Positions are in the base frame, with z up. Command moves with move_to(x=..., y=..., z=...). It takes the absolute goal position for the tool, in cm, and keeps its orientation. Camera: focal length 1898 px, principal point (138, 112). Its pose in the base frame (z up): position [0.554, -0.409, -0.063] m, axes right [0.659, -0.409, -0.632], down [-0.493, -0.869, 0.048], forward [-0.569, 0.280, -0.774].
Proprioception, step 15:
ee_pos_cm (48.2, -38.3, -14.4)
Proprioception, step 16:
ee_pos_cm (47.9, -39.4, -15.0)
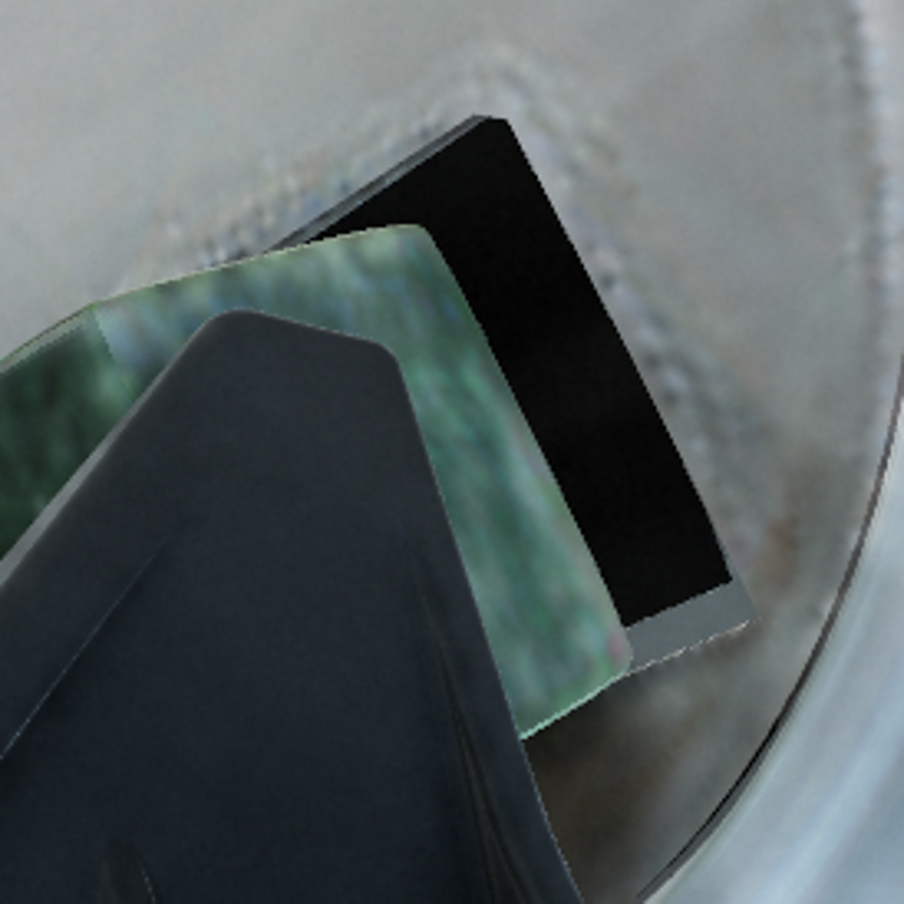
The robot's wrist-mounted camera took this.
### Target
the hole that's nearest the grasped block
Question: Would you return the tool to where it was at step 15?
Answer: move_to(x=48.2, y=-38.3, z=-14.4)

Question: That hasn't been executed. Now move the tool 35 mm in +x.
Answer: move_to(x=51.4, y=-39.4, z=-15.0)

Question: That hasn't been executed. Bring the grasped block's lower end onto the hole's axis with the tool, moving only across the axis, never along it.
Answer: move_to(x=48.1, y=-39.2, z=-15.0)
